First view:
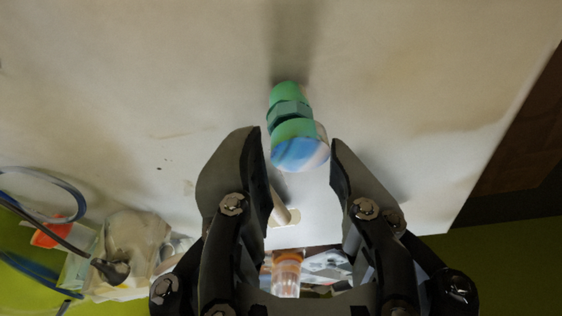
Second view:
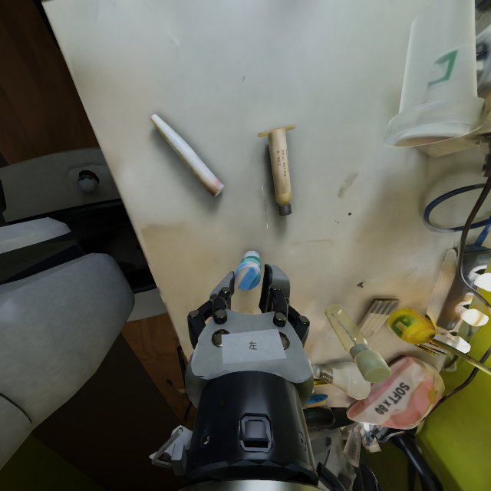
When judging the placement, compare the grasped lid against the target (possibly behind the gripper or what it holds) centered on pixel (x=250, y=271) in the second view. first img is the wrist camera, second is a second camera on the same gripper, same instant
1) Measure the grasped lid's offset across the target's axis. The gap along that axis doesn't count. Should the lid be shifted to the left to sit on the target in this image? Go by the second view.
No

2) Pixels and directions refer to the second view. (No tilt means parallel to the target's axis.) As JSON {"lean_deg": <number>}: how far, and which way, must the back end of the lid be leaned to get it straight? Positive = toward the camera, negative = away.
{"lean_deg": -3}

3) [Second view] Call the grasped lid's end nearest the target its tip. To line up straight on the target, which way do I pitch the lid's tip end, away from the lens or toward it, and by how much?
Toward the lens, 3°
